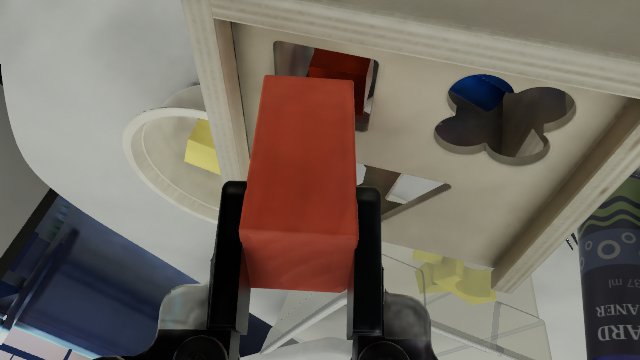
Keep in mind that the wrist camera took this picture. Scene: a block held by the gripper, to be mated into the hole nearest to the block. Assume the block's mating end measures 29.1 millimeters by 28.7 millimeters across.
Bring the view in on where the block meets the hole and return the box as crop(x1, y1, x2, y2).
crop(170, 0, 490, 320)
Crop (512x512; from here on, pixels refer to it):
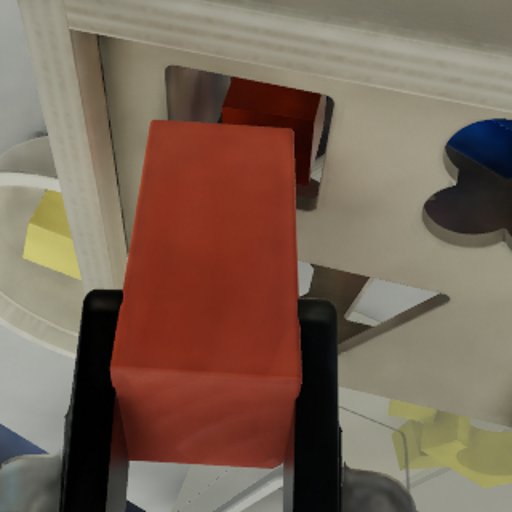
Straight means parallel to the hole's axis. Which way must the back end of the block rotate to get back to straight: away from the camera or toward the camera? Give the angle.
Away from the camera, 8°
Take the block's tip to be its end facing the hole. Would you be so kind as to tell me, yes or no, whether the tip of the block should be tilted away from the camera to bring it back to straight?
No
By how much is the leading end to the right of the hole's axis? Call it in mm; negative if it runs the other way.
-2.8
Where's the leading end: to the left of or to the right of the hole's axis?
left
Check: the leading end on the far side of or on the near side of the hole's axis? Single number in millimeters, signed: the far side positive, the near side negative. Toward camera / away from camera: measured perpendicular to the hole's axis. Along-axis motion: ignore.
3.2
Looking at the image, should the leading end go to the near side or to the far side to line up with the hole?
near side
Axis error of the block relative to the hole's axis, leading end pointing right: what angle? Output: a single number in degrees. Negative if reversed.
-11
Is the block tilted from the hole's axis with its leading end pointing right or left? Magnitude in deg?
left, 11 degrees
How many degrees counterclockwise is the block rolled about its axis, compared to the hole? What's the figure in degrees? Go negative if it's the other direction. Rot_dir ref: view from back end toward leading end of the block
0
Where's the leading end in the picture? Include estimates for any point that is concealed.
(220, 176)
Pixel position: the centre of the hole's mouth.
(245, 143)
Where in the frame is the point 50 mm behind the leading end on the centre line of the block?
(206, 372)
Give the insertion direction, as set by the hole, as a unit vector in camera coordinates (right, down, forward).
[0.24, -0.79, 0.56]
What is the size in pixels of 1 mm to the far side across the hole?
3.3
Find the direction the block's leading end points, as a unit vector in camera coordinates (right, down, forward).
[0.03, -0.76, 0.64]
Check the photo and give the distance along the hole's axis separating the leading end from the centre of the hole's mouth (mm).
8.4 mm
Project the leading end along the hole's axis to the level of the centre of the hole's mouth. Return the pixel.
(230, 149)
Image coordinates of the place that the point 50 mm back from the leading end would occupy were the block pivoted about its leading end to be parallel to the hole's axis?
(148, 378)
